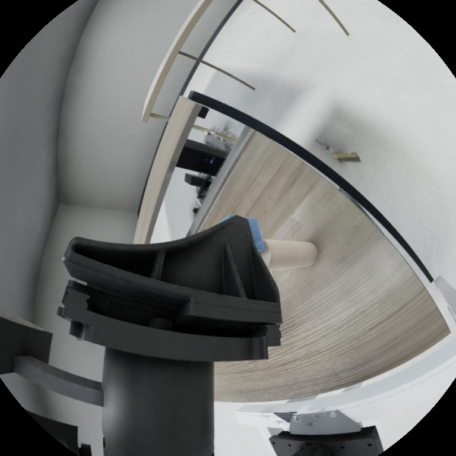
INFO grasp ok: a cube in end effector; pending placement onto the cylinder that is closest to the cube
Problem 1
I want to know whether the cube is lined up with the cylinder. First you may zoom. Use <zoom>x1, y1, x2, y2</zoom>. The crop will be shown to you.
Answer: <zoom>210, 180, 320, 290</zoom>
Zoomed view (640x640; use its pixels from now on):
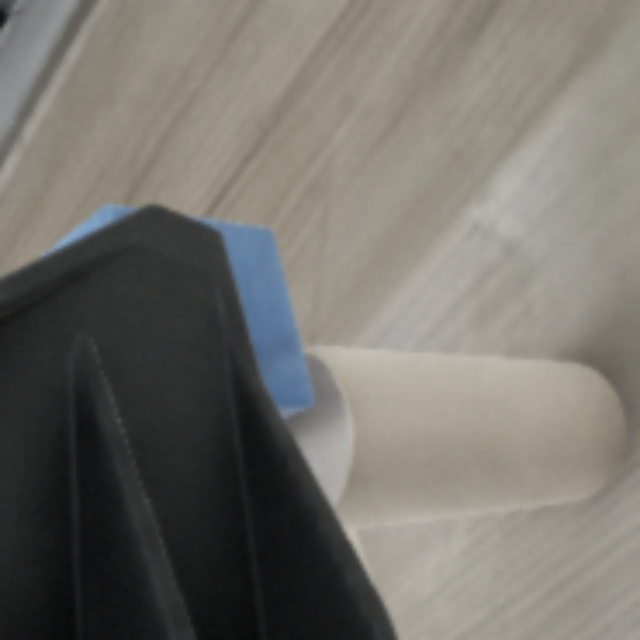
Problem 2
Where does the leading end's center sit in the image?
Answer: (227,350)
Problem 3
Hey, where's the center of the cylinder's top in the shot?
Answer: (279,440)
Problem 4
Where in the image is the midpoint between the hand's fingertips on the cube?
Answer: (114,288)
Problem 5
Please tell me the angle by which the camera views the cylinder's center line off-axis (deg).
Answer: 45
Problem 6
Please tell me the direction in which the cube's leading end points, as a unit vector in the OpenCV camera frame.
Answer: [0.82, 0.08, 0.57]
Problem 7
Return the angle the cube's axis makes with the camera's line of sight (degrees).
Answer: 49
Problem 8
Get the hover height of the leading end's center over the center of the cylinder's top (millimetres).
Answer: 11.4
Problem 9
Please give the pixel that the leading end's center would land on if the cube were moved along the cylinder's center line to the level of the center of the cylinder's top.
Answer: (282,353)
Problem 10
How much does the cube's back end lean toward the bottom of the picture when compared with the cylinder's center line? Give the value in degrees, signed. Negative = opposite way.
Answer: 0
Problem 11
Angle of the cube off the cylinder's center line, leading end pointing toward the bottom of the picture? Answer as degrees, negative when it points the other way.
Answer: 0
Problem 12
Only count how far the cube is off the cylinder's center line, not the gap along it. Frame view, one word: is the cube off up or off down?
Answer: up
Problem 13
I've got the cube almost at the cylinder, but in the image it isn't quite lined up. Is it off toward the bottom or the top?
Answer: top
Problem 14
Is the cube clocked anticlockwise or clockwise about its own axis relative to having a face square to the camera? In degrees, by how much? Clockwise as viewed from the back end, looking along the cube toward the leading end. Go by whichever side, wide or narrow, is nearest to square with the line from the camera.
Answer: 23° anticlockwise
